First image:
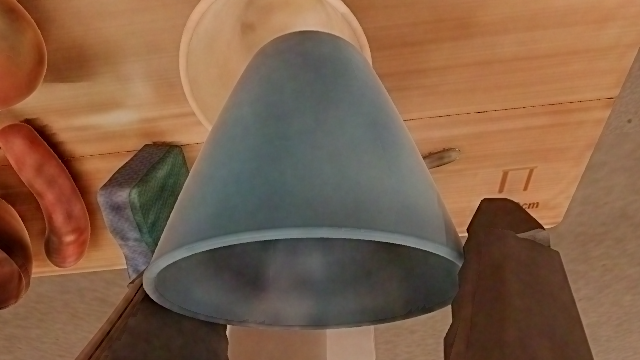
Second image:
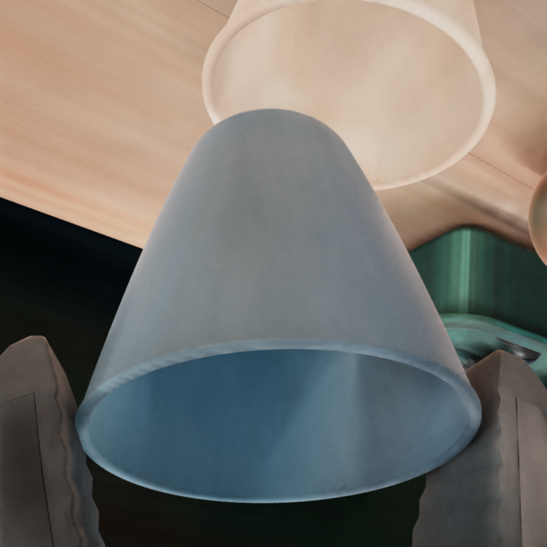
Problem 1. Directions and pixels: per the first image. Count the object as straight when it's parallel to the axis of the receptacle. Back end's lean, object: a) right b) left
a
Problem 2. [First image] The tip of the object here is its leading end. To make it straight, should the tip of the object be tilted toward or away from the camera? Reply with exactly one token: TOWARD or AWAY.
AWAY
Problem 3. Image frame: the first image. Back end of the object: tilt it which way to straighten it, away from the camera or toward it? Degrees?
Toward the camera, 18.1°
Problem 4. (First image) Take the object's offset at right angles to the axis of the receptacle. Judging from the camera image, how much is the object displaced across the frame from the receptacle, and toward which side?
13.6 mm toward the right
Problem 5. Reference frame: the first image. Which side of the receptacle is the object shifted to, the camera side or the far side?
The camera side, 12.2 mm.
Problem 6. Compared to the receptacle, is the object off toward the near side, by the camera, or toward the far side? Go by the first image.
Toward the near side, 12.2 mm.
